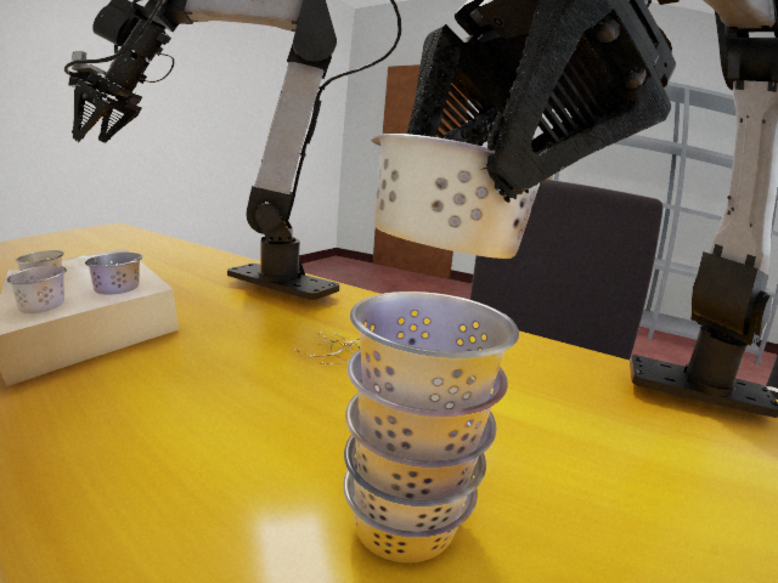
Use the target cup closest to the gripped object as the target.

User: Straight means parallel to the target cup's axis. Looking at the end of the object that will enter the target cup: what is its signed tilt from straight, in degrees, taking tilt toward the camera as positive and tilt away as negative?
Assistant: 3°

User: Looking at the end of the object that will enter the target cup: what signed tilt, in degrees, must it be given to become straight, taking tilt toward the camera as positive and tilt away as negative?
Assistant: -3°

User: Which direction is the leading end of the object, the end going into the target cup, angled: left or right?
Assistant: left

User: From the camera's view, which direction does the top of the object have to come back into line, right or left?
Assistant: Left
